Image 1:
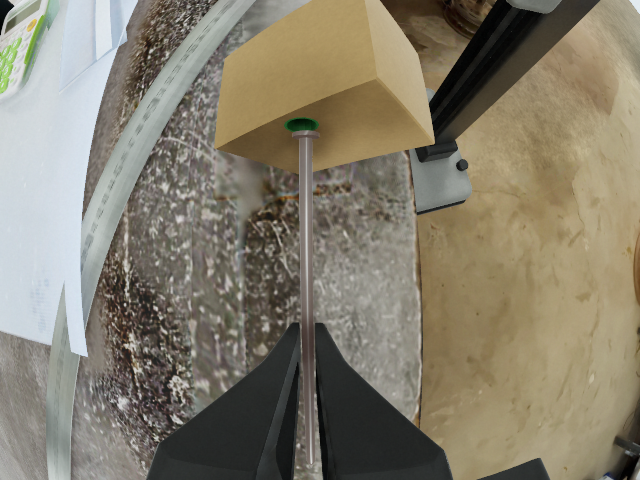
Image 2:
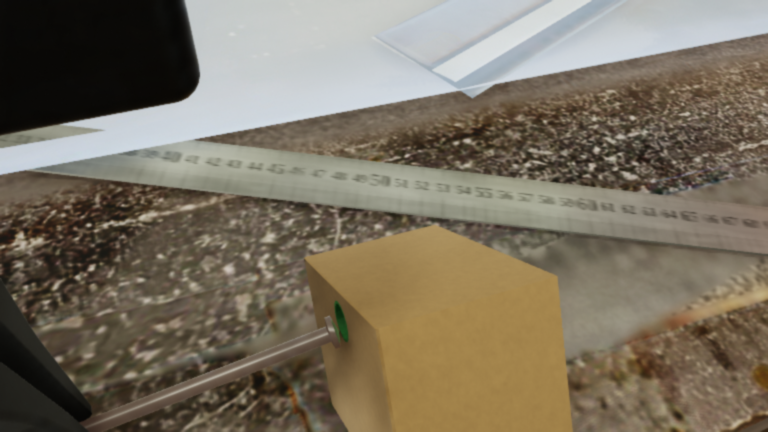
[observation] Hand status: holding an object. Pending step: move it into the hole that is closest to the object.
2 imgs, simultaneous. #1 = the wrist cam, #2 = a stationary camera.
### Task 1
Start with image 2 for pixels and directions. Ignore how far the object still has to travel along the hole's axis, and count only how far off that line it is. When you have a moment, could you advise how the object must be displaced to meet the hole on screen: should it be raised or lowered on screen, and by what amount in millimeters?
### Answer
Raised, 2 mm
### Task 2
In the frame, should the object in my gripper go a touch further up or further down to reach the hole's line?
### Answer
up
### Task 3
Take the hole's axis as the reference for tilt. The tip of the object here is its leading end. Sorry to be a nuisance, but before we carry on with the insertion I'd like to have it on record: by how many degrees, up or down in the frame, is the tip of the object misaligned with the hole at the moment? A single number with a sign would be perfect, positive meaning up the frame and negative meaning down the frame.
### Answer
+5°
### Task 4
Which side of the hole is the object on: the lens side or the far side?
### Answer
the far side
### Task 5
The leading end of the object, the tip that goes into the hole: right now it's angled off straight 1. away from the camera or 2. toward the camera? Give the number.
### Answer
2
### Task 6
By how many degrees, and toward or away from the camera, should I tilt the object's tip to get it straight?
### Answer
12 degrees, away from the camera.
